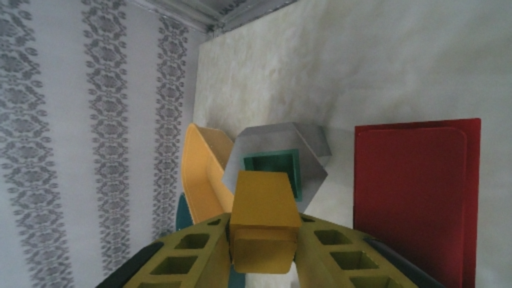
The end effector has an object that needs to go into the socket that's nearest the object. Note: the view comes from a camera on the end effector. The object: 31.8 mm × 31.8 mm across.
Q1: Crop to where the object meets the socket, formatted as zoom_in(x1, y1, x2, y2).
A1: zoom_in(170, 90, 360, 280)
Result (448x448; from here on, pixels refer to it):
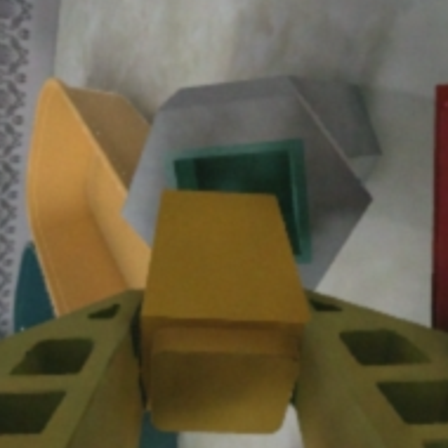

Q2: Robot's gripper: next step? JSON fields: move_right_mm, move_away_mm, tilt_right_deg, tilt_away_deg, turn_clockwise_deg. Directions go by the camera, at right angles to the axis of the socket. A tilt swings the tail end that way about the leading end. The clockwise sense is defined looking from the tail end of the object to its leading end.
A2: {"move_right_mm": 5.7, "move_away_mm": -6.1, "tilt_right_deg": -10, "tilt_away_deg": -8, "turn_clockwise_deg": -13}

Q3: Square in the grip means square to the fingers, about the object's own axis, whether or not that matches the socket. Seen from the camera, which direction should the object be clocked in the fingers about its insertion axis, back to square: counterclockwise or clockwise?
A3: counterclockwise

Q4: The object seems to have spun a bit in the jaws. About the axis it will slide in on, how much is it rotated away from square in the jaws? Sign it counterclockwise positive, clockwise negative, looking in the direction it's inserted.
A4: -5°

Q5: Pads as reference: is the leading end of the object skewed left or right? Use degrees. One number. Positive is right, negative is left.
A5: +1

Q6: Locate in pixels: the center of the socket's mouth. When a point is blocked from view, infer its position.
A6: [238, 208]

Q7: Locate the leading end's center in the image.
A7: [214, 235]

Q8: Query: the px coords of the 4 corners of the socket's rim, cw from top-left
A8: [172, 159], [292, 149], [301, 255], [191, 259]

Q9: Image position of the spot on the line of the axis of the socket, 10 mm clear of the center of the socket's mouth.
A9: [236, 226]

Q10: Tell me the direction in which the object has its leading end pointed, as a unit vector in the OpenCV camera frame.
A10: [0.00, -0.45, 0.89]

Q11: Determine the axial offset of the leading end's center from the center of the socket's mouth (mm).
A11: 7 mm

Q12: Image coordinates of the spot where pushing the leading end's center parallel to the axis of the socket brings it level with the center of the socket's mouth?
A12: [217, 221]
